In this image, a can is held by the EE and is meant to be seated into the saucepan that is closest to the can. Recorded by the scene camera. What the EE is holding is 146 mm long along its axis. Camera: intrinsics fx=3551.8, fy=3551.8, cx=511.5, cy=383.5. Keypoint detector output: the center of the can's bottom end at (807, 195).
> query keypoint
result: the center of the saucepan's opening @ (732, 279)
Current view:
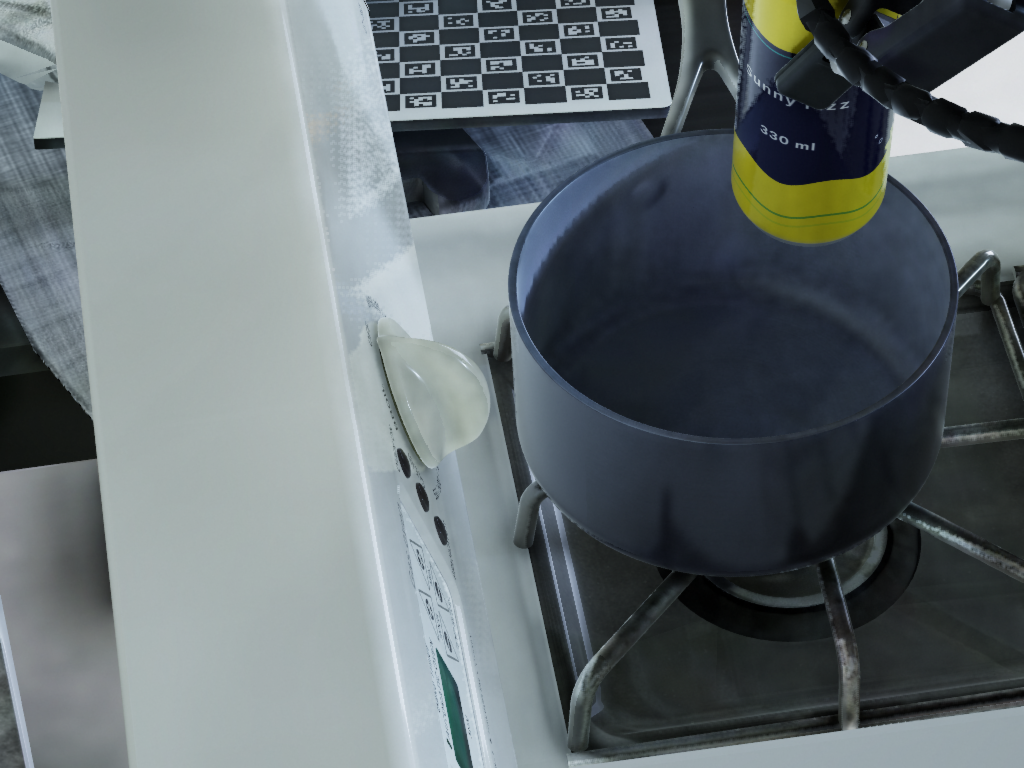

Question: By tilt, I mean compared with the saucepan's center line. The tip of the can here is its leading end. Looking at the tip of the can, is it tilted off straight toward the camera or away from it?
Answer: Away
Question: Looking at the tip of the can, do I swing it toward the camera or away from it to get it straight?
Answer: Toward
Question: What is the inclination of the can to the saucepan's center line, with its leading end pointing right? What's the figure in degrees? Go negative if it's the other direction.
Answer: -2
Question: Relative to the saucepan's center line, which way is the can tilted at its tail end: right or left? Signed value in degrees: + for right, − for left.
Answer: +2
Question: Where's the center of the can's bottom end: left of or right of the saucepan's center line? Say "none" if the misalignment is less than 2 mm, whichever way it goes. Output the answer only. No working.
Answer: Right
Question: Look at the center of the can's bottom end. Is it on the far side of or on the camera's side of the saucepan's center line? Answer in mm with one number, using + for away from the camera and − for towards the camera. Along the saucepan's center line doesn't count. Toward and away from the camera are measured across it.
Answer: +25
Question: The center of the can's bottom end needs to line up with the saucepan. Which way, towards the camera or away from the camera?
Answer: Towards
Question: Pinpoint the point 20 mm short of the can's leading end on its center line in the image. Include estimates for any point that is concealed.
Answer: (810, 161)
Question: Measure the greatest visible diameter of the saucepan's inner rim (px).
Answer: 432
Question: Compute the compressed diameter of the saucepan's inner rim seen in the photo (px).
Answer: 304
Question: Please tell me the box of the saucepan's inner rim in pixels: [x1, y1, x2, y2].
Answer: [516, 133, 948, 438]
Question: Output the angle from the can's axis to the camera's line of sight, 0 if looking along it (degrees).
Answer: 39
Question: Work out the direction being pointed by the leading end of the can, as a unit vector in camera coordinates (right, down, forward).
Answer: [0.01, 0.58, 0.81]
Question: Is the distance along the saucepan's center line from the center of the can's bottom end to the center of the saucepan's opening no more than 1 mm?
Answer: No
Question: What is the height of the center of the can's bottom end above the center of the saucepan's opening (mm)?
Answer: 21
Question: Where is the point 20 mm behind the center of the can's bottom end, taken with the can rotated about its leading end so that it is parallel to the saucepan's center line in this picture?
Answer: (808, 155)
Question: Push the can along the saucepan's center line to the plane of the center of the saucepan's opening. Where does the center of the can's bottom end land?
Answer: (805, 235)
